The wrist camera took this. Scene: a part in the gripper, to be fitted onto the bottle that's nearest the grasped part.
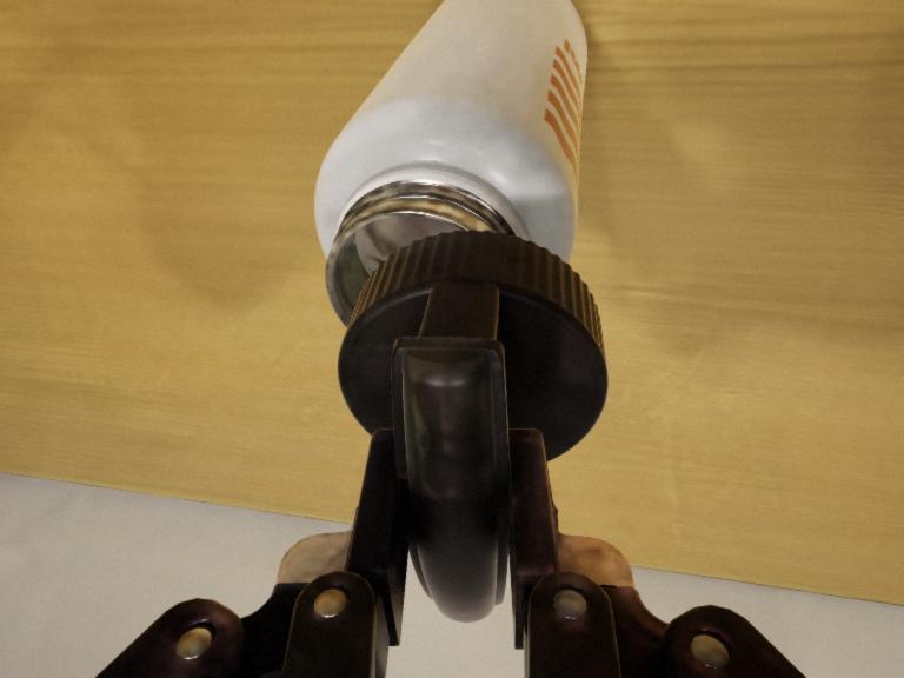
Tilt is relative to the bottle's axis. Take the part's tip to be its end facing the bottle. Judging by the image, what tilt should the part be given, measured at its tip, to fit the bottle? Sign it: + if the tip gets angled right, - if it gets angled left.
5°
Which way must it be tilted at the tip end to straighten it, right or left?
right
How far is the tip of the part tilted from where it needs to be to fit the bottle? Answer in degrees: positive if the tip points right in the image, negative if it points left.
-5°
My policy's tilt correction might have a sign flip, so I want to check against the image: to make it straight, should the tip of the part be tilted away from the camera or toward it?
The tip should be tilted toward the camera.
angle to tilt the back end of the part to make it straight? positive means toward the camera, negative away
-2°
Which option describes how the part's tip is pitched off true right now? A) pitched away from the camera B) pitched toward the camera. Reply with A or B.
A
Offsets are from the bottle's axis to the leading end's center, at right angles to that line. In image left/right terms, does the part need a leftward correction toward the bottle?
Yes
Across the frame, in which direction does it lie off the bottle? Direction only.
right
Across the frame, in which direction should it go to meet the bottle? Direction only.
left
